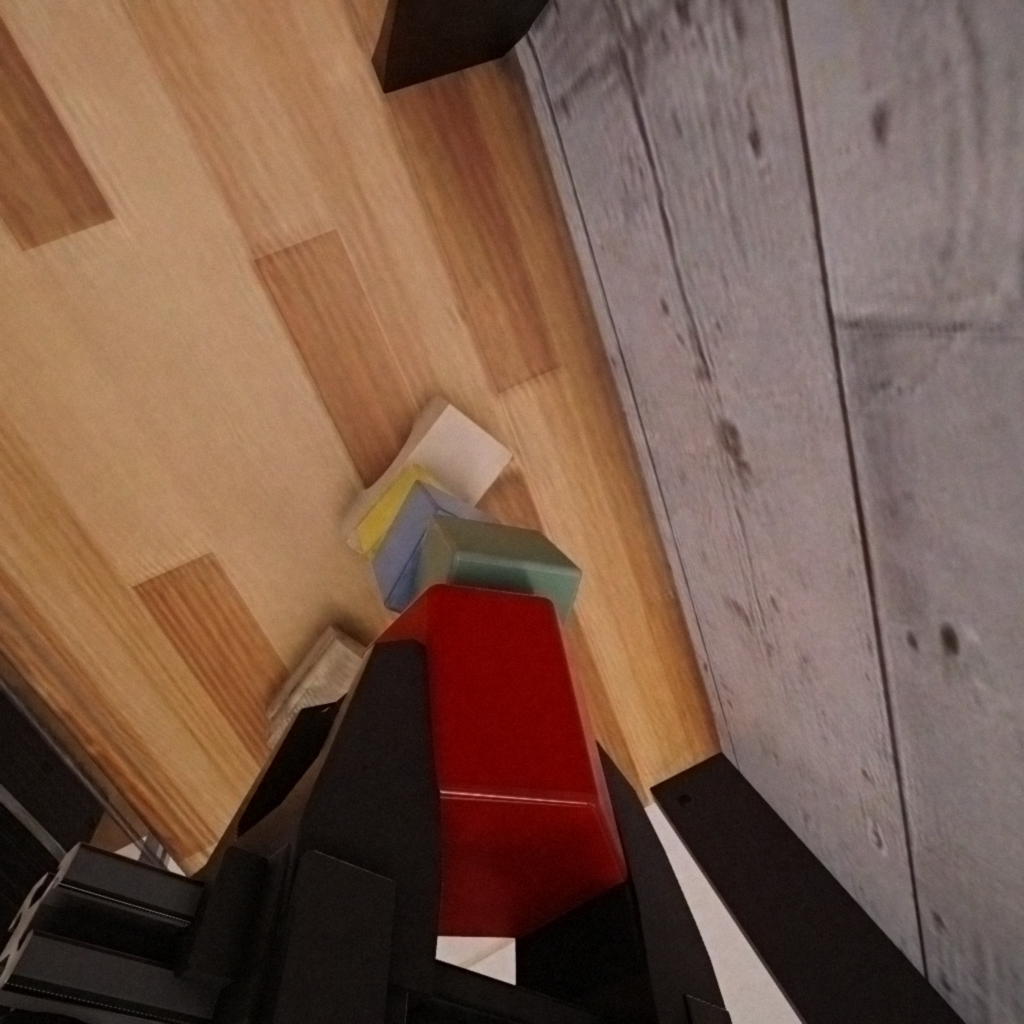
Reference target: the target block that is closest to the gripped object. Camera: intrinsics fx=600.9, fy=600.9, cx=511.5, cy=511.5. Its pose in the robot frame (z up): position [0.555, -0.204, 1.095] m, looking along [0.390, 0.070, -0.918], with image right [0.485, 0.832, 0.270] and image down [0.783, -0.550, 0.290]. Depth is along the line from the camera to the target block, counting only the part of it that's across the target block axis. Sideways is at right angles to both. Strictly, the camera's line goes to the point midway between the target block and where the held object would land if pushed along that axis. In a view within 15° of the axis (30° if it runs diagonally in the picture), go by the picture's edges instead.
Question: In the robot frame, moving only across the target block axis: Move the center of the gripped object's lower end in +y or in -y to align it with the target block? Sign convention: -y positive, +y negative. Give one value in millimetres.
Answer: -8.5
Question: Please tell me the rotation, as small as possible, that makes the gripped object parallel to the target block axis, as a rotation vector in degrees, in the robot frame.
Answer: [-17, -8, 0]
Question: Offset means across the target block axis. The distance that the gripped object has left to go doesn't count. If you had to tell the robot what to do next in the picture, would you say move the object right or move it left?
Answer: I'd say move it right.
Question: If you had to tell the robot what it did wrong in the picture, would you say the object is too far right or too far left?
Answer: I'd say it's too far left.
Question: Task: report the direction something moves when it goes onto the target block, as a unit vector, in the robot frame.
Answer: [0.00, 0.00, -1.00]
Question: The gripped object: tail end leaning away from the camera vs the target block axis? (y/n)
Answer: yes
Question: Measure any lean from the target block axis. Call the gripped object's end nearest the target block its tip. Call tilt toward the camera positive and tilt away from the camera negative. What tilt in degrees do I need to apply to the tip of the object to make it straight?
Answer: -10.2°
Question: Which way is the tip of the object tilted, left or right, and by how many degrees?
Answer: Right, 15.7 degrees
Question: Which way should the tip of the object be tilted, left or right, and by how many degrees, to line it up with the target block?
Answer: Left, 15.7 degrees
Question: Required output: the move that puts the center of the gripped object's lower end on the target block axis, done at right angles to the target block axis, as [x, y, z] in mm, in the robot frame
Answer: [3.3, 8.5, 0.0]
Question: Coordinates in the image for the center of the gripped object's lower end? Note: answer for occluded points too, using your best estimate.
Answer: (474, 662)
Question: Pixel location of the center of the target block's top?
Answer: (505, 625)
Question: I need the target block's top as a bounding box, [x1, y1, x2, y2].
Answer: [422, 551, 586, 689]
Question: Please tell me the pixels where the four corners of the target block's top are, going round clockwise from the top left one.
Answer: (453, 551), (586, 571), (551, 689), (422, 679)
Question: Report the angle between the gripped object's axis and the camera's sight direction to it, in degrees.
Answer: 46.6°
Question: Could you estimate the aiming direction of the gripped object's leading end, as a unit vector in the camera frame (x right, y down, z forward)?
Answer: [-0.07, -0.54, 0.84]
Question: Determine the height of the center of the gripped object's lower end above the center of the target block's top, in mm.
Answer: 10.3 mm
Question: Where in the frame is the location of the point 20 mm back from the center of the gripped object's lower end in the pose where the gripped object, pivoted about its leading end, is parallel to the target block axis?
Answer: (500, 725)
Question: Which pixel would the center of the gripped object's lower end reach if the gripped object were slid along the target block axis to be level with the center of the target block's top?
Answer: (464, 636)
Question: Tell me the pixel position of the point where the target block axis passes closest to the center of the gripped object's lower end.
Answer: (519, 649)
